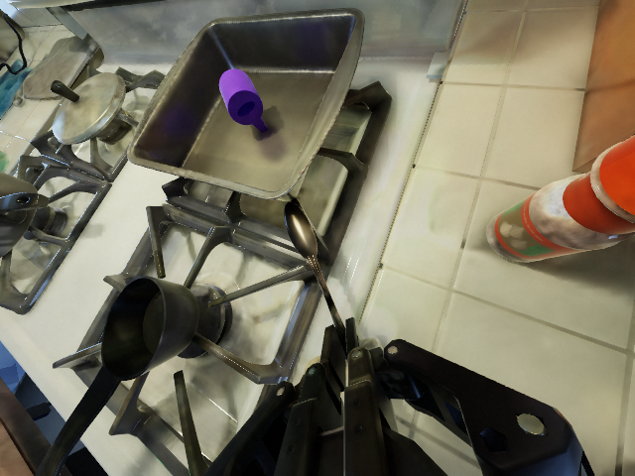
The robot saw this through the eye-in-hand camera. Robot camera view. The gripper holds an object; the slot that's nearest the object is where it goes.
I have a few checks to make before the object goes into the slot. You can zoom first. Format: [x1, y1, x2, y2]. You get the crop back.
[110, 70, 370, 330]
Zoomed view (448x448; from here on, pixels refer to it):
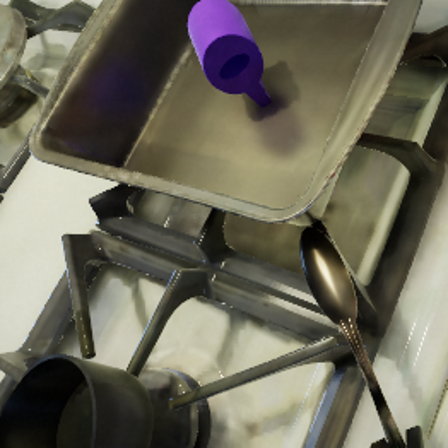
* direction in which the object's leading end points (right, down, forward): [-0.40, -0.87, 0.29]
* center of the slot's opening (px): (234, 66)
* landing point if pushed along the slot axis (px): (241, 82)
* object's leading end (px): (306, 227)
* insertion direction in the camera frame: [-0.40, -0.85, 0.34]
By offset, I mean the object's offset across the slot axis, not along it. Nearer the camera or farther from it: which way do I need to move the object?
Nearer the camera.
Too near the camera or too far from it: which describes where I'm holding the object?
Too far from it.
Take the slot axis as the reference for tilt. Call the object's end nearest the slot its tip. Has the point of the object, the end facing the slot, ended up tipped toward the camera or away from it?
Toward the camera
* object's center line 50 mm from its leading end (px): (342, 310)
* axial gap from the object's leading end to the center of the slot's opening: 121.1 mm
